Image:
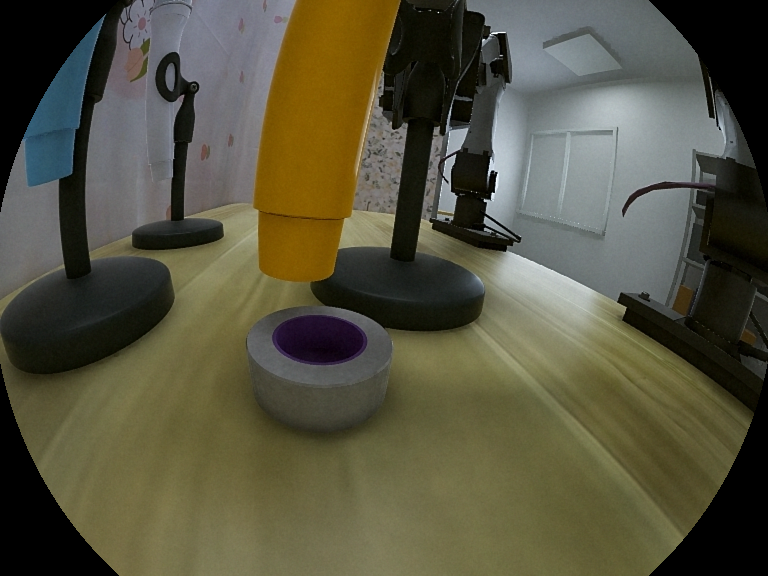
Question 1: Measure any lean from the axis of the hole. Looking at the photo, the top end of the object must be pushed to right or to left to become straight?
left
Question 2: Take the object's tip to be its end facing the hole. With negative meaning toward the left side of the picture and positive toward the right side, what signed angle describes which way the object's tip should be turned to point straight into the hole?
+2°
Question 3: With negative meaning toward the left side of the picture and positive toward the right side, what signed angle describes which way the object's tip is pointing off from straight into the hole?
-2°
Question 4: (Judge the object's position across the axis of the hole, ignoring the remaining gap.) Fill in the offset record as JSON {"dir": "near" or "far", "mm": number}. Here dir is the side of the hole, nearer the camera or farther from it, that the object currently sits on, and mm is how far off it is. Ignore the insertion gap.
{"dir": "far", "mm": 13.2}
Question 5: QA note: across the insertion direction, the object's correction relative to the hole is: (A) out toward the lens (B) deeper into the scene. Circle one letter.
A
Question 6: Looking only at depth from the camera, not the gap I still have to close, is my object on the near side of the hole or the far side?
It's on the far side.
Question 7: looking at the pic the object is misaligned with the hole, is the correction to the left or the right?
to the right
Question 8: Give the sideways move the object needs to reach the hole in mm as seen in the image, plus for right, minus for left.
+8.1 mm
